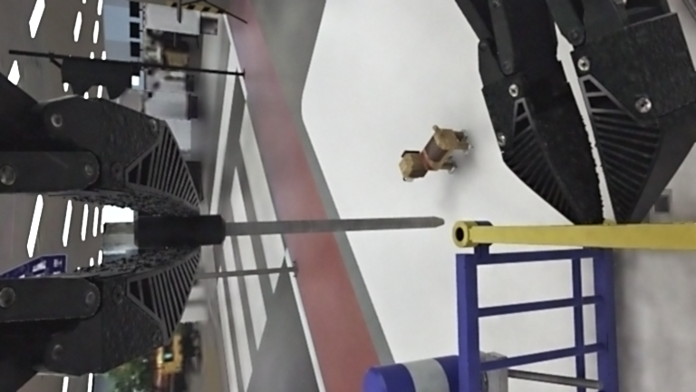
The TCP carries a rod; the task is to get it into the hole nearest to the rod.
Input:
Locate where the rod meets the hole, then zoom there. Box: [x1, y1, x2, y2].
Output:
[380, 170, 490, 280]
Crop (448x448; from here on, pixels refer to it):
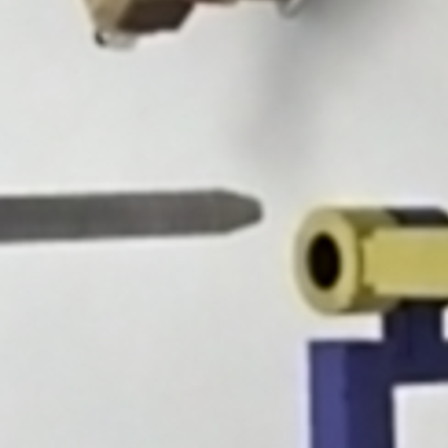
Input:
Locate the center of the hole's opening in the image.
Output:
(323, 261)
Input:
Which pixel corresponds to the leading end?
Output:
(256, 211)
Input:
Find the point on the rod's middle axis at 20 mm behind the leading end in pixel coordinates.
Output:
(118, 215)
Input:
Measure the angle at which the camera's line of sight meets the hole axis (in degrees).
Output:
54
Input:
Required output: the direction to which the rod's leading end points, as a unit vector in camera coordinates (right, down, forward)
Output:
[0.92, -0.01, 0.39]
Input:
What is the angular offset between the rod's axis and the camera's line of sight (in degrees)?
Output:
56
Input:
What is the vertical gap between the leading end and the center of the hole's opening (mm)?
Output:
9
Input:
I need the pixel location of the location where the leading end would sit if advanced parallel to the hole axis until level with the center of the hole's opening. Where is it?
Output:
(314, 209)
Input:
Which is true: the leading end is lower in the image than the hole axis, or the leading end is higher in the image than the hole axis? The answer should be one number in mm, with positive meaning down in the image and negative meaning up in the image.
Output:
-7
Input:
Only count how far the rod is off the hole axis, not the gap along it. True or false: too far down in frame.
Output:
False
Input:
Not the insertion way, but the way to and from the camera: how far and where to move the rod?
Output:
1 mm closer to the camera
